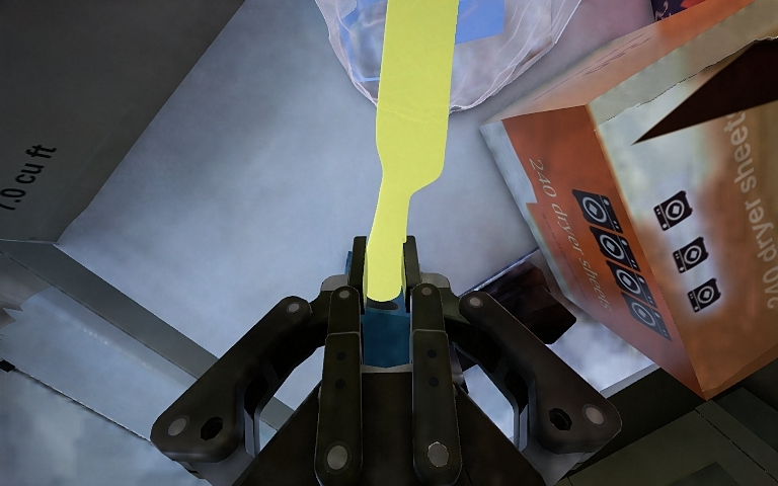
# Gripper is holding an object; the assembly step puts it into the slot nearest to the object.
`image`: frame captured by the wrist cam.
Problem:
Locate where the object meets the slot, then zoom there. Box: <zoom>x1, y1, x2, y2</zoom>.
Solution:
<zoom>300, 200, 450, 350</zoom>
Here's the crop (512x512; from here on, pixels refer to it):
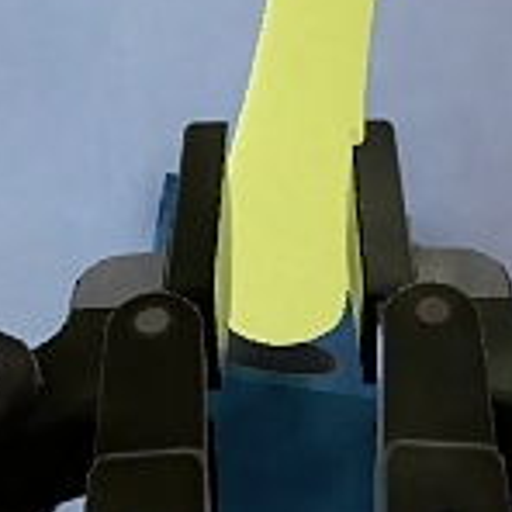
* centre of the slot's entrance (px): (262, 351)

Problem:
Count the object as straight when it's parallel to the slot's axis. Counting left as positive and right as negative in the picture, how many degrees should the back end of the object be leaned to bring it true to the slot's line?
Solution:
-2°

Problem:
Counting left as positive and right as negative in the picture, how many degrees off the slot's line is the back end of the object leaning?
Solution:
2°
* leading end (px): (276, 339)

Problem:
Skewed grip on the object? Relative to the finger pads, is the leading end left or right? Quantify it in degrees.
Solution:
left, 6 deg

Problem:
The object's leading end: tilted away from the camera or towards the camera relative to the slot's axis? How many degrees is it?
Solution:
away, 28 deg
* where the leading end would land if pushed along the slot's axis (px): (273, 349)
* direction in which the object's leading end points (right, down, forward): [-0.11, 0.67, 0.74]
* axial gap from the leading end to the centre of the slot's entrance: 2 mm
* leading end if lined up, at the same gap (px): (265, 341)
